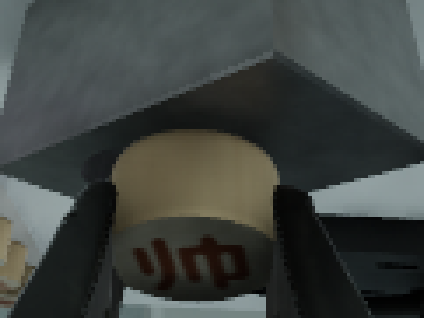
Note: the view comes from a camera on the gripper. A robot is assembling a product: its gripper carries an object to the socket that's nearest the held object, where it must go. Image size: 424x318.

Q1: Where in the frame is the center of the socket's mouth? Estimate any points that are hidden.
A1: (166, 176)
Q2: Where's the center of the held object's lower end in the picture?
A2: (195, 173)
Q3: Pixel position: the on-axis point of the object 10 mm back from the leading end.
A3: (193, 244)
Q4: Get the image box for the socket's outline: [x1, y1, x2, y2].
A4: [80, 142, 252, 205]
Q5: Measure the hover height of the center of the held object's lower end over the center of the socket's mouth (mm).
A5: 4.0 mm
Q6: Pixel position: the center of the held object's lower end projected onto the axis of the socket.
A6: (165, 202)
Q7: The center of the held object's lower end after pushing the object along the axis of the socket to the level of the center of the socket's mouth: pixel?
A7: (195, 146)
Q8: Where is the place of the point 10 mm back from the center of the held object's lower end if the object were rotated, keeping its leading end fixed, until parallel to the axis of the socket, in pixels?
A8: (193, 249)
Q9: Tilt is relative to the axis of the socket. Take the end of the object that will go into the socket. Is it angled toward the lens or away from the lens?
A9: Away from the lens
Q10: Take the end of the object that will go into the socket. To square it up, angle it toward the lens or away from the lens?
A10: Toward the lens
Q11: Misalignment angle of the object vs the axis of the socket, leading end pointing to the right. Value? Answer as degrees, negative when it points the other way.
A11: 0
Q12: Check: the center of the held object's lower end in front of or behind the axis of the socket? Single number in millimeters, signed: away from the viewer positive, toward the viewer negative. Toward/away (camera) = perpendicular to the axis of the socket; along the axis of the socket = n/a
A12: -13.7
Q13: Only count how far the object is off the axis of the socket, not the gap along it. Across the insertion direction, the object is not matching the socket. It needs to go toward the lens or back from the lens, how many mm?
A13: Back from the lens, 13.7 mm.
